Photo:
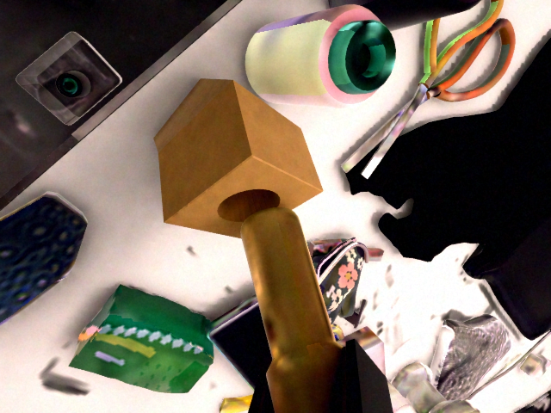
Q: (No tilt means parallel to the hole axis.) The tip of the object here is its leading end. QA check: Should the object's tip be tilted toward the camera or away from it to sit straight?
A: The tip should be tilted 5.0° toward the camera.

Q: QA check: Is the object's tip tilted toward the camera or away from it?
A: The tip is tilted 5.0° away from the camera.

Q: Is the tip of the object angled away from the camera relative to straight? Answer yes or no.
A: yes

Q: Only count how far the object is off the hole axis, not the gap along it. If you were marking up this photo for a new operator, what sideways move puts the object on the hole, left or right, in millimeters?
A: Left, 8.4 mm

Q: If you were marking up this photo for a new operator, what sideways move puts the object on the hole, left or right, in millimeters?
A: Left, 8.4 mm

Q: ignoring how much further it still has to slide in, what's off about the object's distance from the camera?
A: it's too far
